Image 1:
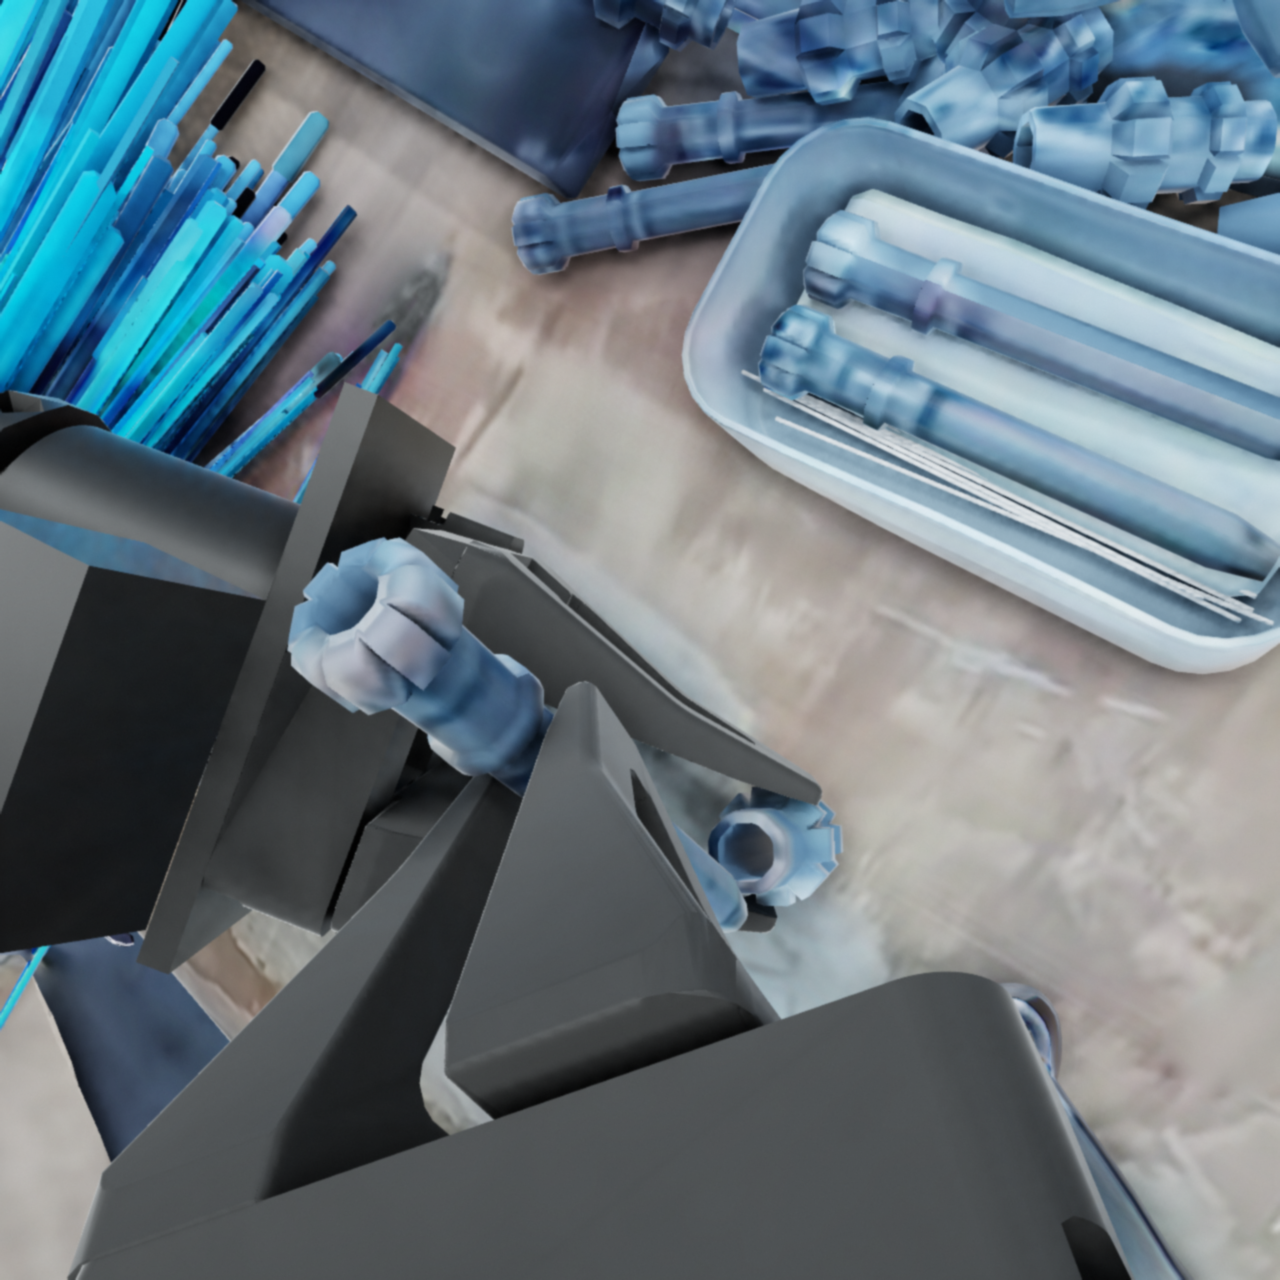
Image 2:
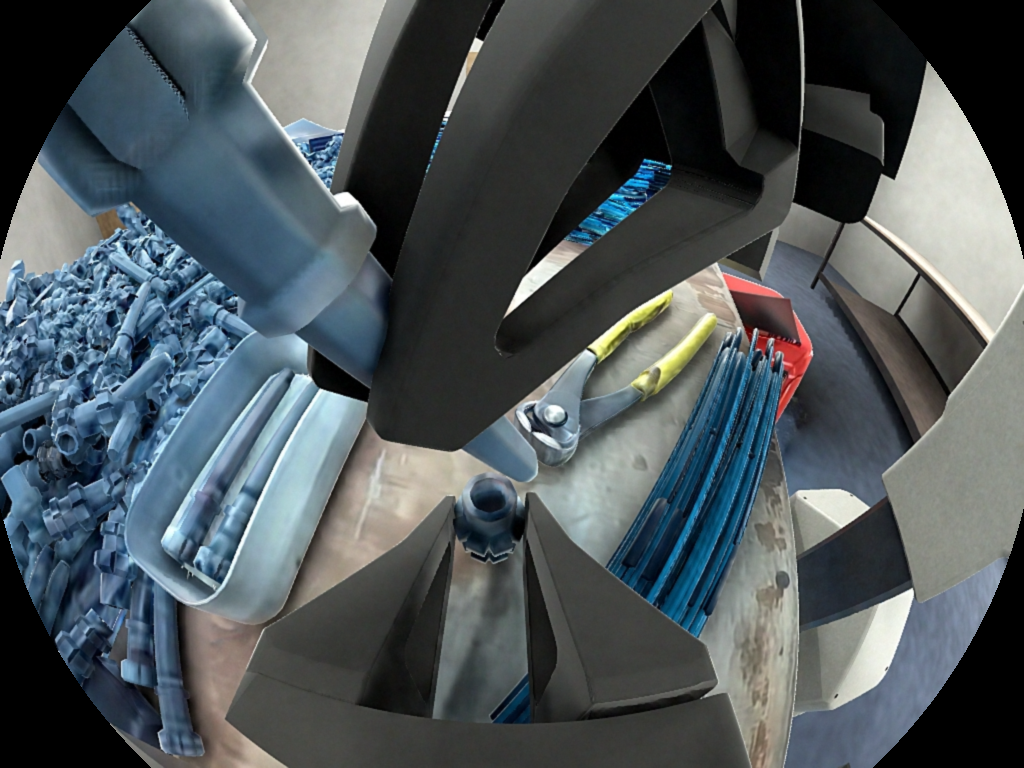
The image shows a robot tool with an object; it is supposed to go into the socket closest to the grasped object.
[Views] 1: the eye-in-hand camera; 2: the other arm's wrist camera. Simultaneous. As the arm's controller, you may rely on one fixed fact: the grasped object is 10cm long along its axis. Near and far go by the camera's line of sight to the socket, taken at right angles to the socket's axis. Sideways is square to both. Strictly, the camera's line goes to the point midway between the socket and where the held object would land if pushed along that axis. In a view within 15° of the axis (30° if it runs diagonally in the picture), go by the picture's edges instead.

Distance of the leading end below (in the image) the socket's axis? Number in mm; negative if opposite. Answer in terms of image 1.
+8.9
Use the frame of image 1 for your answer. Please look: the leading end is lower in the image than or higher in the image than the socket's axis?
lower
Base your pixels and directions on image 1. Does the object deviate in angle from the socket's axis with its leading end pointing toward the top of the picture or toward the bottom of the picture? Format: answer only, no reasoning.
down
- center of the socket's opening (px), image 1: [745, 852]
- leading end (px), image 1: [729, 913]
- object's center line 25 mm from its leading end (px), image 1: [665, 860]
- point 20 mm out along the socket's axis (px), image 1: [707, 862]
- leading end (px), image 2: [525, 469]
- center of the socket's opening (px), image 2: [489, 494]
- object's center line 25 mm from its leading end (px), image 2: [490, 440]
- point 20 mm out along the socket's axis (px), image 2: [490, 456]
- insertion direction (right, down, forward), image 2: [-0.06, 0.68, 0.73]
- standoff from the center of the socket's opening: 8.7 mm
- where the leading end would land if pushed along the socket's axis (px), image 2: [522, 484]
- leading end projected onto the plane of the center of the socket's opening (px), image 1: [744, 906]
